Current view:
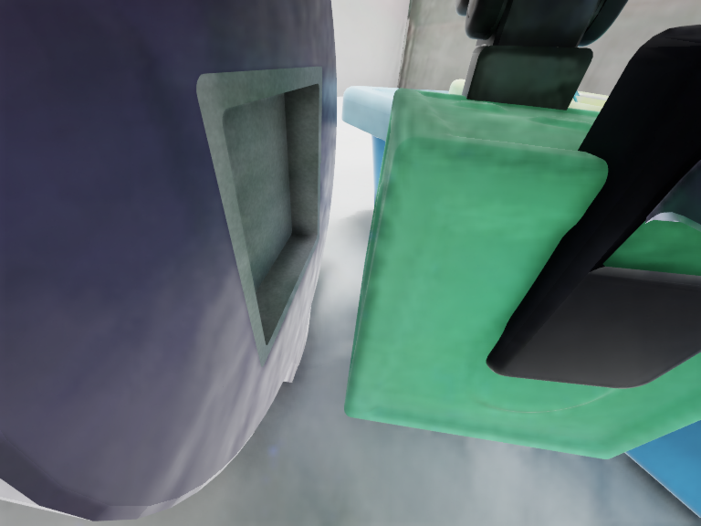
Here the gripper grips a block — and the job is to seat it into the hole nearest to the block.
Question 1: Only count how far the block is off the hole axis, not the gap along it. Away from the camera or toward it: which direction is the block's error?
Toward the camera.

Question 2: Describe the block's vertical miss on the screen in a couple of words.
Too far down
